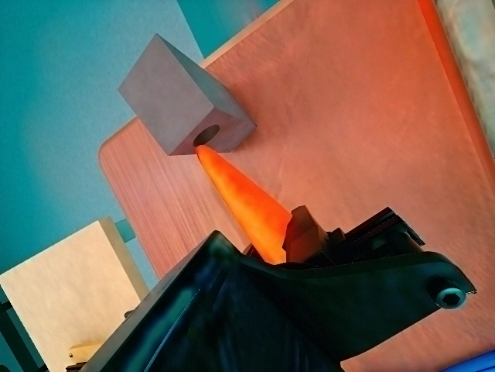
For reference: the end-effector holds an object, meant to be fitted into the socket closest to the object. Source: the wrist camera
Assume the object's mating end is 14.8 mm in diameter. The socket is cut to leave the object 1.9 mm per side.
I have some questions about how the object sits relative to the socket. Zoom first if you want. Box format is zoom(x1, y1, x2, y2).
zoom(130, 100, 270, 240)
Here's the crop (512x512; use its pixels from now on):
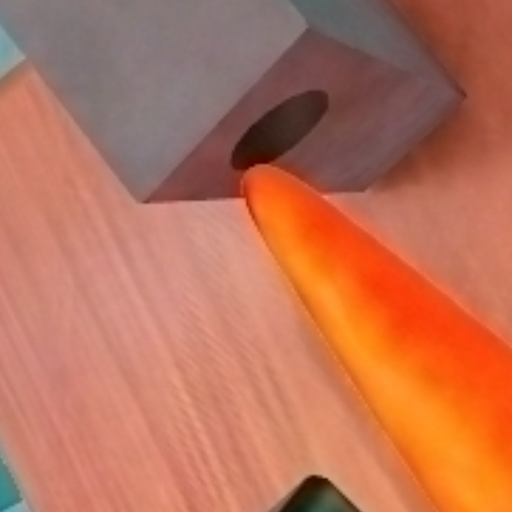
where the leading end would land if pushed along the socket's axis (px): (241, 159)
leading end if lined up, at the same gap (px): (289, 142)
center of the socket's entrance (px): (280, 131)
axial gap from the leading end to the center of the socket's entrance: 2.1 mm
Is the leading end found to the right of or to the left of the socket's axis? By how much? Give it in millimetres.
left, 7.5 mm
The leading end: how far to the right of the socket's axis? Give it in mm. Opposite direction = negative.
-7.5
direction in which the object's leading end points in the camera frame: [-0.67, -0.74, 0.04]
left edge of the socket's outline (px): (232, 168)
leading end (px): (249, 170)
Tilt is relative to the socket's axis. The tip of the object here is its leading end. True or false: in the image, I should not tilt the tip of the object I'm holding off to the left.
True
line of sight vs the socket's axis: 70°
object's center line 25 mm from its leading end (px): (357, 291)
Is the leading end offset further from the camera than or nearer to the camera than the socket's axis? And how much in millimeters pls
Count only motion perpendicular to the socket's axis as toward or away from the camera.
nearer, 0.7 mm
